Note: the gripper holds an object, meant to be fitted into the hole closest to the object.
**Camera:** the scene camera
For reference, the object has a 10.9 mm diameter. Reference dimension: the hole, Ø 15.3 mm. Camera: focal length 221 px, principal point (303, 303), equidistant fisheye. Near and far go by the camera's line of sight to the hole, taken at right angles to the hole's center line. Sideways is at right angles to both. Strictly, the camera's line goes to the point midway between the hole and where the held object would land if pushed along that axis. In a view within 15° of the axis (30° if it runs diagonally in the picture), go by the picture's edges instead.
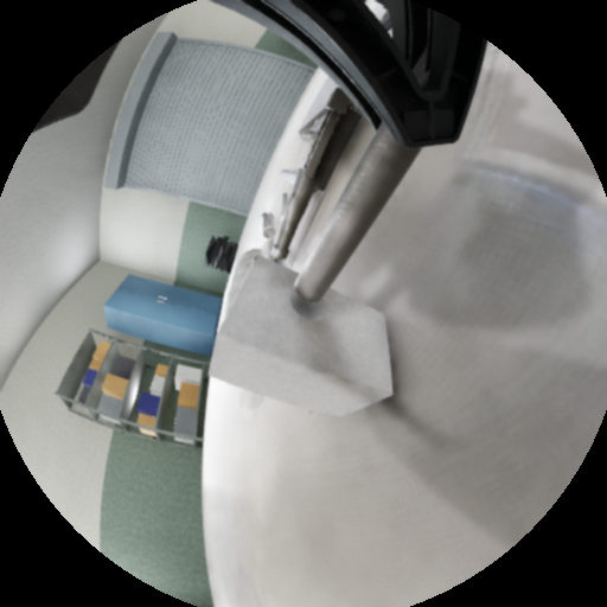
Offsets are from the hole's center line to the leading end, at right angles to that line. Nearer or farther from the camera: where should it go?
farther
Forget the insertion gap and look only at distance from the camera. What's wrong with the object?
Too close to the camera.
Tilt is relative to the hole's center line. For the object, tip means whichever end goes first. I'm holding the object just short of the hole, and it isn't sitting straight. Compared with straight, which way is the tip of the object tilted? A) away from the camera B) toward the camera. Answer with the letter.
A
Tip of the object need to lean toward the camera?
Yes
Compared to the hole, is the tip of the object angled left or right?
Right.
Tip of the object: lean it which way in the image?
Left
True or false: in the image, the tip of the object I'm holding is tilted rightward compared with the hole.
True
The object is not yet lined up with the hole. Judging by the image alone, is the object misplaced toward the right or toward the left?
Toward the left
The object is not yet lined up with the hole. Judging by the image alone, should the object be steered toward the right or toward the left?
Toward the right
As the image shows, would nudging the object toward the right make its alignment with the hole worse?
No
